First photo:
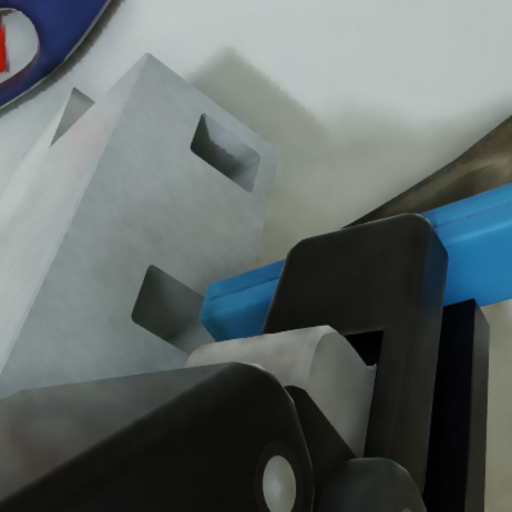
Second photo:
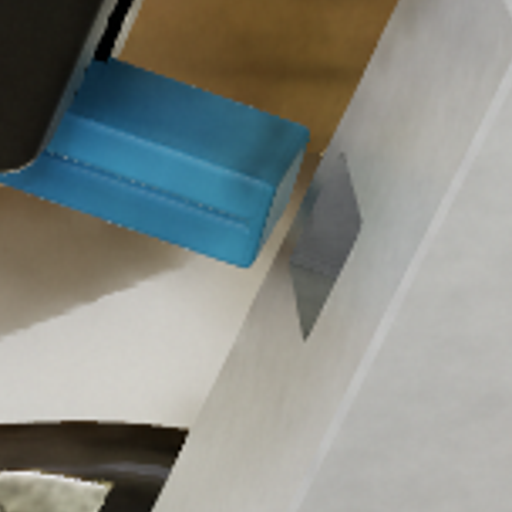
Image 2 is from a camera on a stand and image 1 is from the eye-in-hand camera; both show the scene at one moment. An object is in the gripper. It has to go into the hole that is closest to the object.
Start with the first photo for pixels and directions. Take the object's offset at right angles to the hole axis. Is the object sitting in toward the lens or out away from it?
out
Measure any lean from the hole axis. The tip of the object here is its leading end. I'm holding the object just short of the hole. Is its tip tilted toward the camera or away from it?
Toward the camera.
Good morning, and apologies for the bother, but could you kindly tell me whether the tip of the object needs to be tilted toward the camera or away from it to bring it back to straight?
Away
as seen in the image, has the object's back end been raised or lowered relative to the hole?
it's been lowered.
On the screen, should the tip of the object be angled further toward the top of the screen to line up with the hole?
No
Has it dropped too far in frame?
Yes
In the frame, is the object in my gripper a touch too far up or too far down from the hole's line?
down
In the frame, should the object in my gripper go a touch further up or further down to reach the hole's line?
up
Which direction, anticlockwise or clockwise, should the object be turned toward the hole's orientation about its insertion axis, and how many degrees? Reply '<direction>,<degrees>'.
anticlockwise,6.5
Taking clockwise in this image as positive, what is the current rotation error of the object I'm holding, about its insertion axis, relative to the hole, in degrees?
+6.5°
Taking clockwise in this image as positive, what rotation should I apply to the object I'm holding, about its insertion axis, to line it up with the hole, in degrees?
-6.5°
